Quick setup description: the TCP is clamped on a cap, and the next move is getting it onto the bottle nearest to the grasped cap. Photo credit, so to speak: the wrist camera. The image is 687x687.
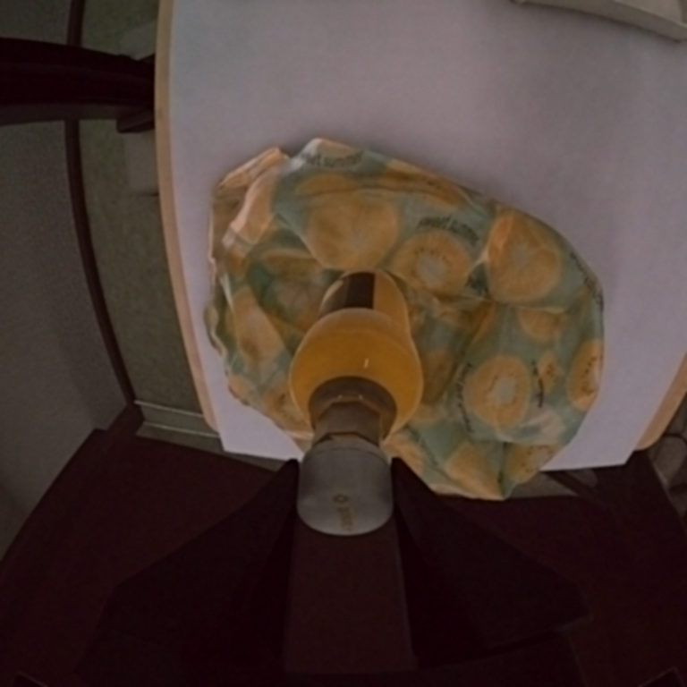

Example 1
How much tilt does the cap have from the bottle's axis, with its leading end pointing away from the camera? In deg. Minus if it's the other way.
-0.6
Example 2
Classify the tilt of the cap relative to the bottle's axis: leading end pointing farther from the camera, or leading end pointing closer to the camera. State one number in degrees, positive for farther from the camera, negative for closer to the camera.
-0.6
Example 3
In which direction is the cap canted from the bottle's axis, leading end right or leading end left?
left
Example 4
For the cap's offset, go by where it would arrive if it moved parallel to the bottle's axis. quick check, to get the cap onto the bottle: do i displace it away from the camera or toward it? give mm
toward the camera, 2 mm
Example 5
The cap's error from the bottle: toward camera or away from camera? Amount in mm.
Away from camera, 2 mm.
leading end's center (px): (345,468)
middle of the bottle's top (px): (346,455)
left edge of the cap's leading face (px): (300,465)
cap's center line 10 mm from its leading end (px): (345,491)
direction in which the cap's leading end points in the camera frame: [0.01, -0.52, 0.86]
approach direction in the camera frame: [0.10, -0.50, 0.86]
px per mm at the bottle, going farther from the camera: 1.8
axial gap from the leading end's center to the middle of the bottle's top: 4 mm
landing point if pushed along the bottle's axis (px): (346,458)
